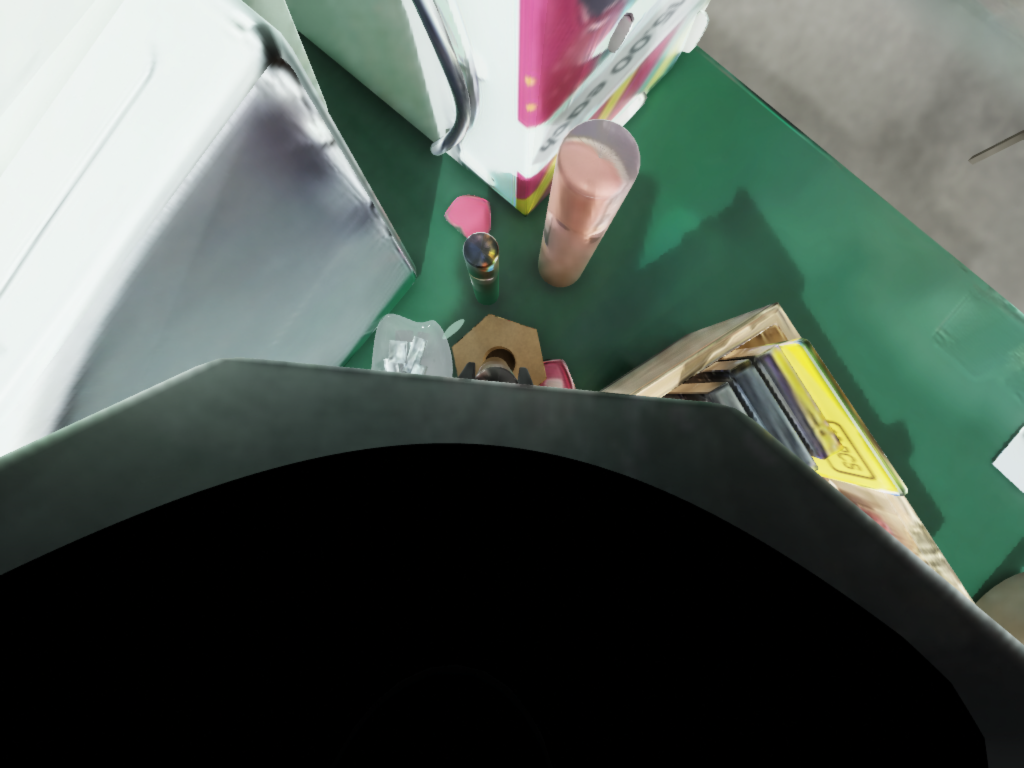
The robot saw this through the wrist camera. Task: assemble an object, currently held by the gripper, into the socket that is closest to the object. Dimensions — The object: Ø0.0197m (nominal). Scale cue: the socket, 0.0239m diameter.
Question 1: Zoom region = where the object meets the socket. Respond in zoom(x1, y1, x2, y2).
zoom(440, 330, 540, 430)
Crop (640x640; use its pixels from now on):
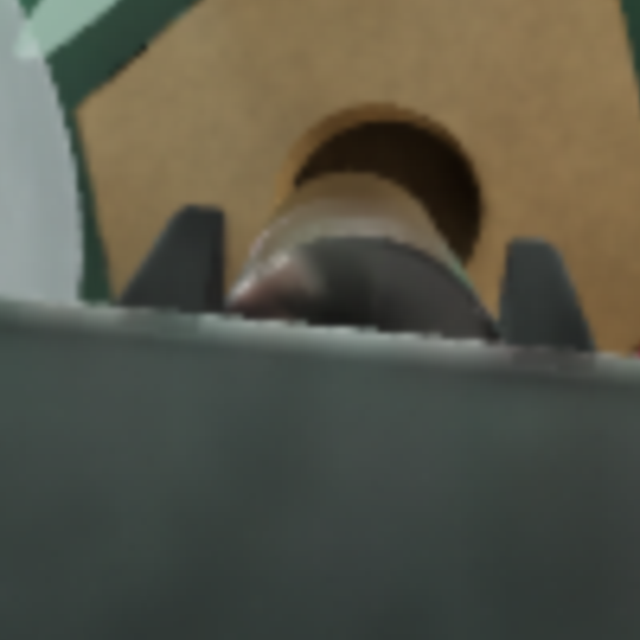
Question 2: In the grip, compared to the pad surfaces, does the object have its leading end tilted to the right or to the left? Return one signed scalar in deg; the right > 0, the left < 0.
-1
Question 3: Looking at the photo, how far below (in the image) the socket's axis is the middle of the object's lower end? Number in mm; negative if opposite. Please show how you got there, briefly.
Leading end at [349, 264], socket at [377, 209]
Gap along the axis ≈ 14.0 mm
Pushed straight in, it lands at [358, 269]
Its miss has a component of 60.4 px toward the bottom of the picture
Scale that way ≈ 8.82 px/mm
Offset = 60.4 / 8.82 = 6.8 mm
So: 6.8
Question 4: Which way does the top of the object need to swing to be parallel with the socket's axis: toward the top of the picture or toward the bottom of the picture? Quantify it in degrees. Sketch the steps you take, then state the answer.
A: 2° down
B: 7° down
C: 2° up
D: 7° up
Leading end at [349, 264]
50 mm back along its center line: [351, 312]
If it were straight, that would be at [306, 236]
The difference has a component of 75.4 px toward the bottom of the picture
At about 11.77 px/mm, that's 75.4 / 11.77 = 6.4 mm
Its top leans asin(6.4 / 50) = 7° that way, so its leading end points toward the top of the picture
So: D
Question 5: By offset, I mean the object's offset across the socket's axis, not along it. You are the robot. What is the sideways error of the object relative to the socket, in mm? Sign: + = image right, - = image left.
-2.1 mm
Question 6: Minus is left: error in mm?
-2.1 mm
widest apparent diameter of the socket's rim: 213 px
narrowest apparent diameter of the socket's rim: 209 px
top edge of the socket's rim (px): [377, 103]
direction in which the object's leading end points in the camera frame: [-0.05, -0.12, 0.99]
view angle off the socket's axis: 5°
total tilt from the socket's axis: 9°
